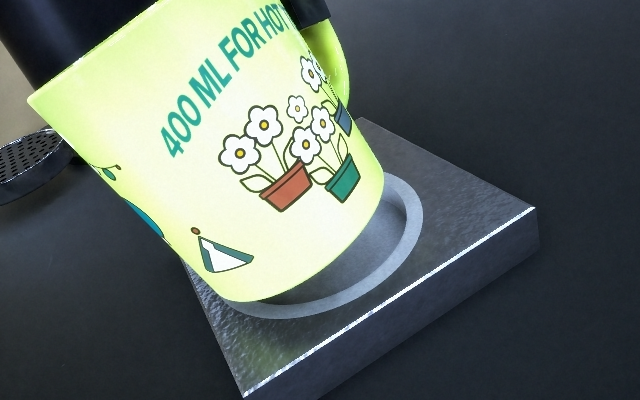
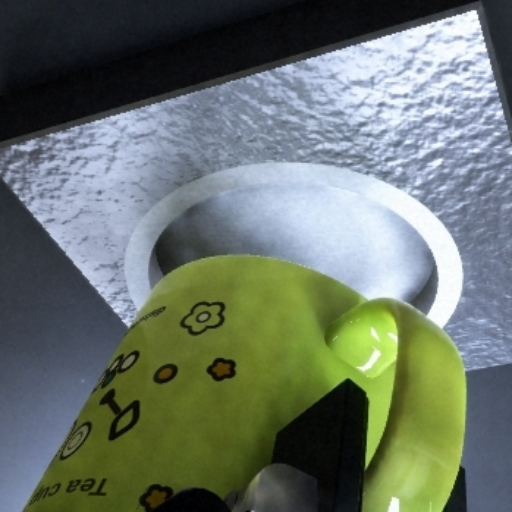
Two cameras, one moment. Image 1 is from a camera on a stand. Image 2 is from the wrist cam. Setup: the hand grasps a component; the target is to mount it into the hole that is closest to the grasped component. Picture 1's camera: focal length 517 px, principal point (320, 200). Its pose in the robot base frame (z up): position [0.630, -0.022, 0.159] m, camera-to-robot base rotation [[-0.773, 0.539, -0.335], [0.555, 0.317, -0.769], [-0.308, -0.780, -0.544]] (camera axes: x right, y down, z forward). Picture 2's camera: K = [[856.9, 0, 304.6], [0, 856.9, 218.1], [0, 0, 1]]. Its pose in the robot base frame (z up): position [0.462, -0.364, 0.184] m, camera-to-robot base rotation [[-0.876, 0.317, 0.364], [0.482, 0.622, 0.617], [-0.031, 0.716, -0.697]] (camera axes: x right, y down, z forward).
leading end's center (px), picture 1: (295, 222)
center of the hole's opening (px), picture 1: (313, 232)
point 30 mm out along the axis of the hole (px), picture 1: (290, 178)
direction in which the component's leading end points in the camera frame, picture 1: [0.53, 0.72, 0.45]
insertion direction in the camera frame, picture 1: [0.31, 0.78, 0.54]
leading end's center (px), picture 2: (278, 358)
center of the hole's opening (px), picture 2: (292, 286)
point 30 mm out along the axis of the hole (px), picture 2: (288, 372)
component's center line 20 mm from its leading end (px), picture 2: (257, 414)
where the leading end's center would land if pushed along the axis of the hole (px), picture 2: (281, 312)
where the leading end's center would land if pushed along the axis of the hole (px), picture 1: (308, 252)
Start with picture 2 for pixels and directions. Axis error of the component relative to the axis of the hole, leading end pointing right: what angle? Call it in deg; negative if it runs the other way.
14
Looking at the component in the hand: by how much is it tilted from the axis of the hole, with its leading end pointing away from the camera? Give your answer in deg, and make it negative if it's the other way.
4
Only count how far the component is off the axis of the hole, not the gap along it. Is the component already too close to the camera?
No
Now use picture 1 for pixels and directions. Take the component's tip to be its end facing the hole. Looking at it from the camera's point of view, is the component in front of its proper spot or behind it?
front
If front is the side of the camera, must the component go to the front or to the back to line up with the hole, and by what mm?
To the back, 11.8 mm.
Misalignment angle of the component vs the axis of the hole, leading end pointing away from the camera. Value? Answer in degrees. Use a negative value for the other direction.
-6
